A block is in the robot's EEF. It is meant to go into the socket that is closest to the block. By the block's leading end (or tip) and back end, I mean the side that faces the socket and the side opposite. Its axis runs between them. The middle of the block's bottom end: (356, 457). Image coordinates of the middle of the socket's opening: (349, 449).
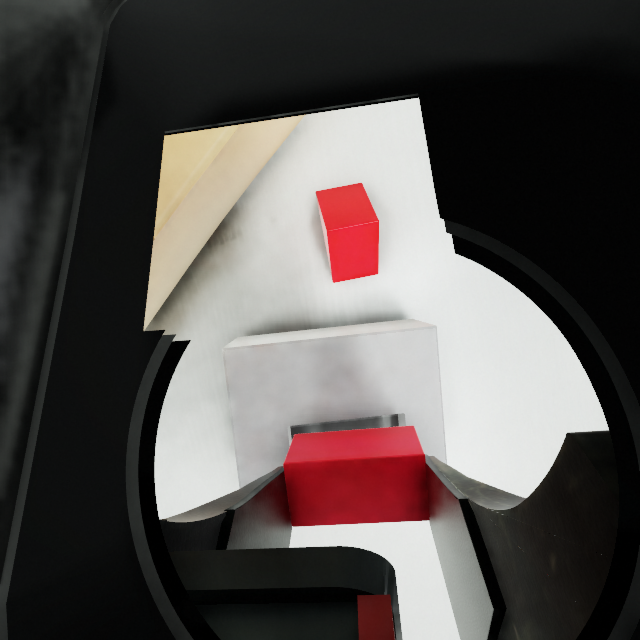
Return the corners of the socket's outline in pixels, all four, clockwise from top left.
(287, 426), (404, 413), (409, 472), (294, 485)

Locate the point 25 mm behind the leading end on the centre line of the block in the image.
(356, 491)

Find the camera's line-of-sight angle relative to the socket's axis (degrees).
24°

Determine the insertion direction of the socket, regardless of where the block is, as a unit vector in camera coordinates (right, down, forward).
[-0.04, -0.08, 1.00]

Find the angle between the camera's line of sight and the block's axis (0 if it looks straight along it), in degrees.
27°

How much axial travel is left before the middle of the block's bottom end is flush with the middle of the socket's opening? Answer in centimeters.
1.21 cm

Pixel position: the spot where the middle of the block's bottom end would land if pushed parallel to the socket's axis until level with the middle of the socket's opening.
(352, 445)

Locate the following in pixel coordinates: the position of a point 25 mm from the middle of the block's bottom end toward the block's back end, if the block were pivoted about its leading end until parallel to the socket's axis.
(365, 488)

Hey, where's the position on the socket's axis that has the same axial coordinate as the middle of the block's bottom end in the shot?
(352, 461)

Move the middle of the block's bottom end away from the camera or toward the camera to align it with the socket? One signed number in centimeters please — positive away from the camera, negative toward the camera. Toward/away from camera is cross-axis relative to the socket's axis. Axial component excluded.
0.14

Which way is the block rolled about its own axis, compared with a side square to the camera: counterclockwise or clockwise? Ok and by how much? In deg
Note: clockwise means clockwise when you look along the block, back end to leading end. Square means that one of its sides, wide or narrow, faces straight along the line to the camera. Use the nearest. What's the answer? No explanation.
Counterclockwise, 6°

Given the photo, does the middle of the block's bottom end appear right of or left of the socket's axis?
Right

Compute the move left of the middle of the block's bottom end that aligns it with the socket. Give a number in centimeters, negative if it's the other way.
0.20
